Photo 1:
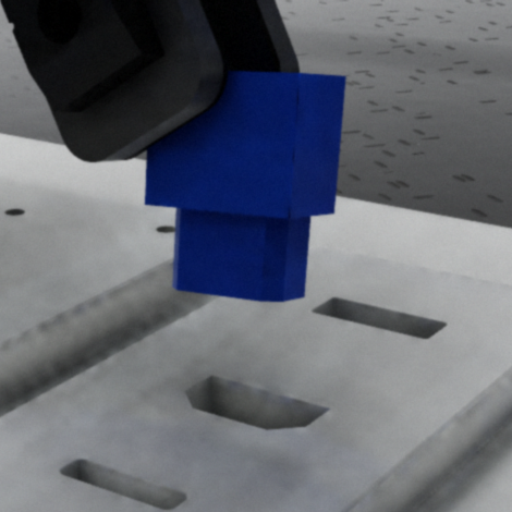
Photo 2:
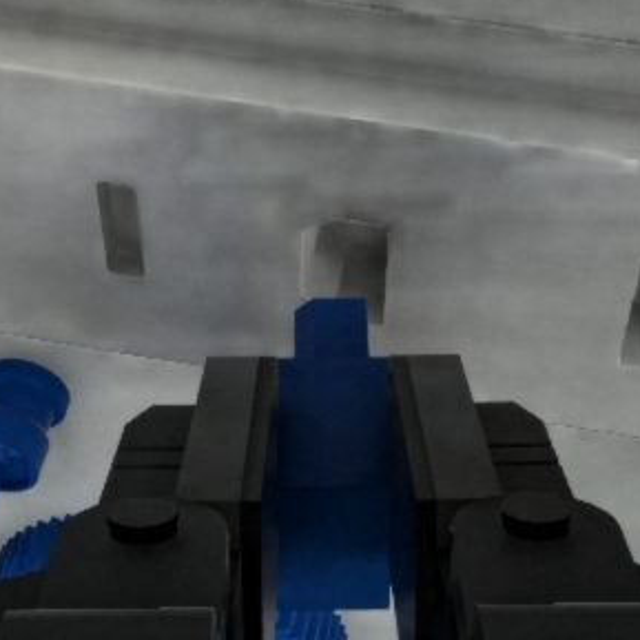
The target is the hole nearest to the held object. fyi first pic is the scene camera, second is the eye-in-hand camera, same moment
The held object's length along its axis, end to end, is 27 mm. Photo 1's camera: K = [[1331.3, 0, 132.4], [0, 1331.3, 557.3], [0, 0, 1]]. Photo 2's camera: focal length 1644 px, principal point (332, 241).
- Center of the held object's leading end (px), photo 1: (233, 292)
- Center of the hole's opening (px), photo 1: (250, 403)
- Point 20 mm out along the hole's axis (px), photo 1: (255, 257)
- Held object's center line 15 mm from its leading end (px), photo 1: (241, 171)
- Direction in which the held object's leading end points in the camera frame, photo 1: [-0.04, 0.94, 0.33]
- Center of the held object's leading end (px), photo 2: (329, 349)
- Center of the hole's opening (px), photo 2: (344, 271)
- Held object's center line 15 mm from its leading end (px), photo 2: (331, 457)
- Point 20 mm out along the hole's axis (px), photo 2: (311, 408)
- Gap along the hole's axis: 14 mm
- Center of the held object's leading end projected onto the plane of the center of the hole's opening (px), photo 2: (352, 252)
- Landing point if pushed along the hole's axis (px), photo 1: (230, 394)

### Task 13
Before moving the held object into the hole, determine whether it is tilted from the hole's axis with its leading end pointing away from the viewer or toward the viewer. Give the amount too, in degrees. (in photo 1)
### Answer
12.7 degrees toward

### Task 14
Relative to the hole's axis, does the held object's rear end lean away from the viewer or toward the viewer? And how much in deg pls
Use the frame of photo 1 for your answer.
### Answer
12.7 degrees away

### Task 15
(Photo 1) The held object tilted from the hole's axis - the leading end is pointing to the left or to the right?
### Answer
Left

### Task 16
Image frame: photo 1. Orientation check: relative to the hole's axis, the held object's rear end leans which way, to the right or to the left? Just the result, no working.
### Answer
Right

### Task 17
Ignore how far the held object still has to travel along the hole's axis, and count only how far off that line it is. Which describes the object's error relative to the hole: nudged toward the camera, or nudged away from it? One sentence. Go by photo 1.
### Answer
It's nudged away from the camera.

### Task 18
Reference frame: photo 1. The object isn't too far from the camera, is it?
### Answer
Yes, it is.
